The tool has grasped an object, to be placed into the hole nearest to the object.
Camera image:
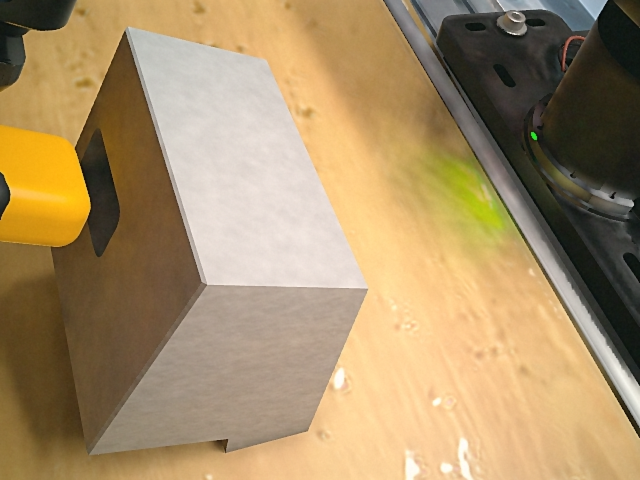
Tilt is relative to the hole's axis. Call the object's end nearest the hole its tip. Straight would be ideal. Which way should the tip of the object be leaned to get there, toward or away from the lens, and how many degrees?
Toward the lens, 2°
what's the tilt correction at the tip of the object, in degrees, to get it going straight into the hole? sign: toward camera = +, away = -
+2°
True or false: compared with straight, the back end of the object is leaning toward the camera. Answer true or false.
true
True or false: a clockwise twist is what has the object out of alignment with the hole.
False
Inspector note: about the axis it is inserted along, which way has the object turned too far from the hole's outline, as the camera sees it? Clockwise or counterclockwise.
counterclockwise
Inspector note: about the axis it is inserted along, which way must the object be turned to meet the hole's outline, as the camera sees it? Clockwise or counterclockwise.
clockwise
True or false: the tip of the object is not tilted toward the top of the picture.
True
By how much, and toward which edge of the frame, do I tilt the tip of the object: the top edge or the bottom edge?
3° toward the top edge
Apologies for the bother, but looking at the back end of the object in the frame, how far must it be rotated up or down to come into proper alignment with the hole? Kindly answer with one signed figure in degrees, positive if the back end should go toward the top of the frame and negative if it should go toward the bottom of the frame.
-3°
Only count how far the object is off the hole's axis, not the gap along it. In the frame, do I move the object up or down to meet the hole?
up
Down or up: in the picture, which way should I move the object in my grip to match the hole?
up
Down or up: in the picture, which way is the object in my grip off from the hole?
down
